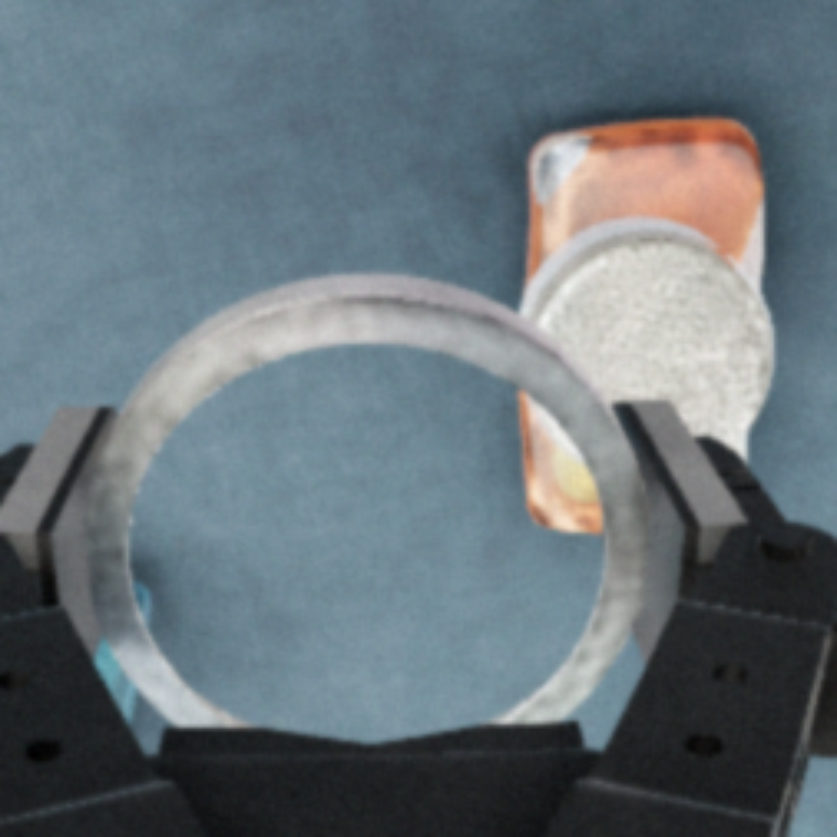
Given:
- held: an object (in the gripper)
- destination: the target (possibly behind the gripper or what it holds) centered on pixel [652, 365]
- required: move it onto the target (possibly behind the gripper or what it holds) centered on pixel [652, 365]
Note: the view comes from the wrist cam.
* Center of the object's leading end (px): [366, 537]
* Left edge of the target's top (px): [527, 362]
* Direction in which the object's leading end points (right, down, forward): [0.02, -0.29, 0.96]
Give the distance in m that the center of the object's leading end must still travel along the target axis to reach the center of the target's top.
Unclear at this size: about 0.1230 to 0.1530 m. A closer look would help.
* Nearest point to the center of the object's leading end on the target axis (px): [802, 663]
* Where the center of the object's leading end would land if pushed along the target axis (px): [418, 291]
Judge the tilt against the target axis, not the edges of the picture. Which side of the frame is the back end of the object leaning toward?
Right
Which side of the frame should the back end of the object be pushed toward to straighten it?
Left
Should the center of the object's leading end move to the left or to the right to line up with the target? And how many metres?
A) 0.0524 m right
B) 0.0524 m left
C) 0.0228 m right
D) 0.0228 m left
A
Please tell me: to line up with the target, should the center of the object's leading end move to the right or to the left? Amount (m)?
Right, 0.0524 m
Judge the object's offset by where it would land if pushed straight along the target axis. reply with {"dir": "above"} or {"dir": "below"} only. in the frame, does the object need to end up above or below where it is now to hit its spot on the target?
{"dir": "below"}
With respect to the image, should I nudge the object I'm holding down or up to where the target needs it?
down
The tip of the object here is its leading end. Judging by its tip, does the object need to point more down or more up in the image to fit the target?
down
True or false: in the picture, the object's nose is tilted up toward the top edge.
True
